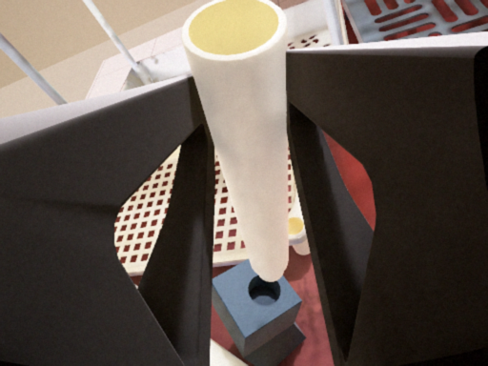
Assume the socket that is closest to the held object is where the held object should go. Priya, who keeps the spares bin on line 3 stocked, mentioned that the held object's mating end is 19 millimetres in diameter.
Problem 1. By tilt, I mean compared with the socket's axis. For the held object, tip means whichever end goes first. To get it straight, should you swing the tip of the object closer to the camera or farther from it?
closer
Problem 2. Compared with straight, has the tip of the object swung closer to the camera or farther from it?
farther
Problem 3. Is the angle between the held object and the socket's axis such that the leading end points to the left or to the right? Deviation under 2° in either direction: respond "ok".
Right
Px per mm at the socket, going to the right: 1.6
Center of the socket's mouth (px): (264, 289)
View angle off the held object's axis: 18.1°
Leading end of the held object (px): (270, 268)
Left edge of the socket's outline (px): (248, 286)
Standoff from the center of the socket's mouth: 42.3 mm
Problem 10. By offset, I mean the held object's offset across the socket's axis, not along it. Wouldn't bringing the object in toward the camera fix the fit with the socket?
No
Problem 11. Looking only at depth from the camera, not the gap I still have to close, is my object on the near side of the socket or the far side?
It's on the near side.
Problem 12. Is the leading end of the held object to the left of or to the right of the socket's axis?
Right
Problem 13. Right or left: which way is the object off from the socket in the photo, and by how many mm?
Right, 1.4 mm
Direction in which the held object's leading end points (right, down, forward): [0.11, 0.52, 0.84]
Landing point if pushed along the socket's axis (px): (264, 299)
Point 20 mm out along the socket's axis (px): (266, 275)
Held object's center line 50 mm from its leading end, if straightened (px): (280, 212)
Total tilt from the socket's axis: 12.1°
